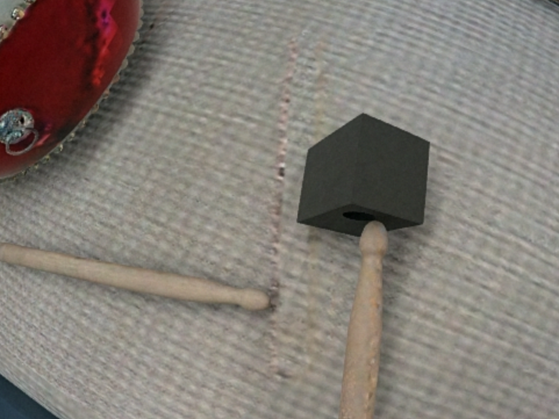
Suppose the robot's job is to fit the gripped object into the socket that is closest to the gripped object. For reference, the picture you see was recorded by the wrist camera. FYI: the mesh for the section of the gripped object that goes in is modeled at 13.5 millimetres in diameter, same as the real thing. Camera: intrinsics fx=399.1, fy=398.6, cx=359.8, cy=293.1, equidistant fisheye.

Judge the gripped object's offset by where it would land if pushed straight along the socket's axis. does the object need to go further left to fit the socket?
yes
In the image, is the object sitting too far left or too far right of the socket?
Right
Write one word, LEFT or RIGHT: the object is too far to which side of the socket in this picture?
RIGHT
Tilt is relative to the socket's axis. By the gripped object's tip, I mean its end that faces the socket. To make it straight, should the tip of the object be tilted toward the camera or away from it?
The tip should be tilted 7° toward the camera.
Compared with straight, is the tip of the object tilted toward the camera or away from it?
The tip is tilted 7° away from the camera.
